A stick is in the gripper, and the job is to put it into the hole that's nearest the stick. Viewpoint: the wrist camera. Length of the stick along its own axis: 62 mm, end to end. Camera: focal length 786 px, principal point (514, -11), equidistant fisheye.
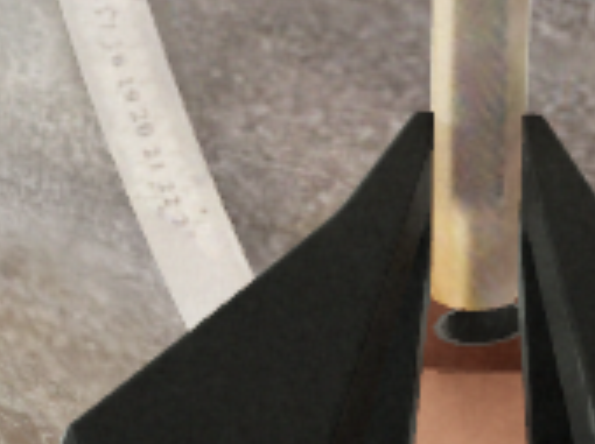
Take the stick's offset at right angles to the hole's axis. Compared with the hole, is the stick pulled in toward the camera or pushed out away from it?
Pulled in
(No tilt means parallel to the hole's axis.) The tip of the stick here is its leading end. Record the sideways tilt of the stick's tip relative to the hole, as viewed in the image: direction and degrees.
Left, 8°
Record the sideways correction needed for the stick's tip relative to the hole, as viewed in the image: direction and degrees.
Right, 8°
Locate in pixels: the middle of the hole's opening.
(484, 322)
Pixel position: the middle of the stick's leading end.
(474, 291)
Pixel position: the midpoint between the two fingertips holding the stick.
(478, 142)
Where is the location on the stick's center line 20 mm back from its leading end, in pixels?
(476, 169)
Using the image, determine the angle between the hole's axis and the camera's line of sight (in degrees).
63
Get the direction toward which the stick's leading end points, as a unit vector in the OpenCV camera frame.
[-0.03, 1.00, 0.04]
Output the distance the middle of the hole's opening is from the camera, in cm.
13.6 cm
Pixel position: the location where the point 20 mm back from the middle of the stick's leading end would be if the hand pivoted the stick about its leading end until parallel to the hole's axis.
(456, 170)
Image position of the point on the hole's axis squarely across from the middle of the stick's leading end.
(476, 270)
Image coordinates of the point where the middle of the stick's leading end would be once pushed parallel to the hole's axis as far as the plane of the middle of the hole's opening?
(482, 345)
